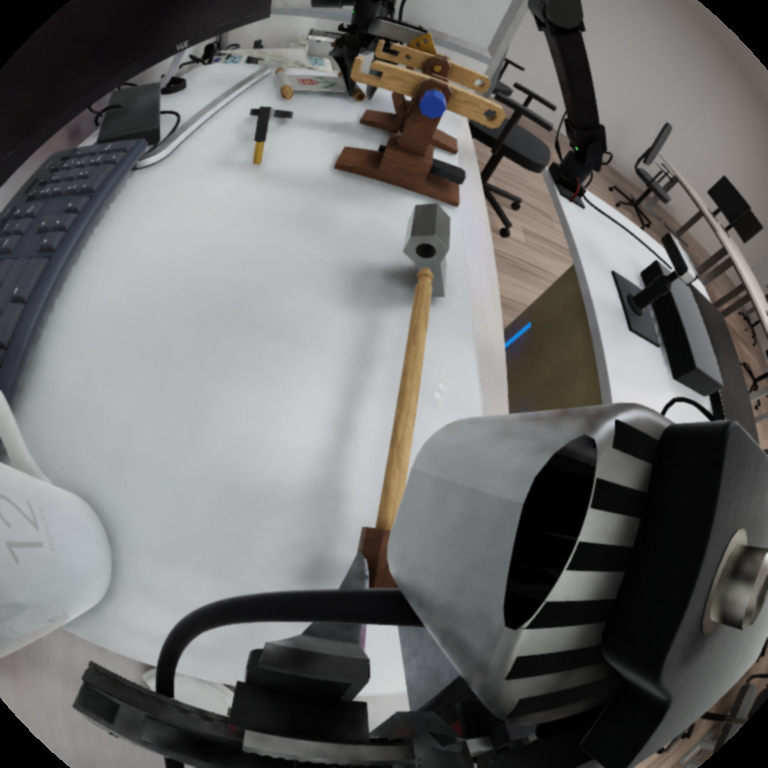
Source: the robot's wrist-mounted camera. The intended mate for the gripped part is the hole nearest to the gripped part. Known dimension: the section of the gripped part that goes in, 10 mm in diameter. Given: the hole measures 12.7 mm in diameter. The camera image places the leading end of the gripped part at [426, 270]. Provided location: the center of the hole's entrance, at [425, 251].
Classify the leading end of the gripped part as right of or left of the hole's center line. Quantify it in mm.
right, 1.5 mm
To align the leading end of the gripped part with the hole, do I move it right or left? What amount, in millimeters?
left, 1.5 mm
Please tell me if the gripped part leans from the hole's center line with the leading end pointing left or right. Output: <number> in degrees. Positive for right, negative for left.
1
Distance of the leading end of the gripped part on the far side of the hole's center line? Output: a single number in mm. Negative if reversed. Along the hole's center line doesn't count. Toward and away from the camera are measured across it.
8.3
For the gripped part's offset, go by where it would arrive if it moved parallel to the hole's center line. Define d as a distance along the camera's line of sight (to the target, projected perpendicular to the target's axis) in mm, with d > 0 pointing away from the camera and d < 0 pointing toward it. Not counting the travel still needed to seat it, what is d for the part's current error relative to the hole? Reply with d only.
8.3
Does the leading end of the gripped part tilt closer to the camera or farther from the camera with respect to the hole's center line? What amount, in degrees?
farther, 1 degree
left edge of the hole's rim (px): [415, 249]
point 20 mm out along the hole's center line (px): [423, 273]
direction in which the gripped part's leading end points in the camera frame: [0.17, -0.88, 0.44]
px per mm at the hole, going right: 1.6
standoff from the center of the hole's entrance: 9.3 mm
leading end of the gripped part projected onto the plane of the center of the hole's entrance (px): [427, 260]
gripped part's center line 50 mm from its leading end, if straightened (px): [418, 336]
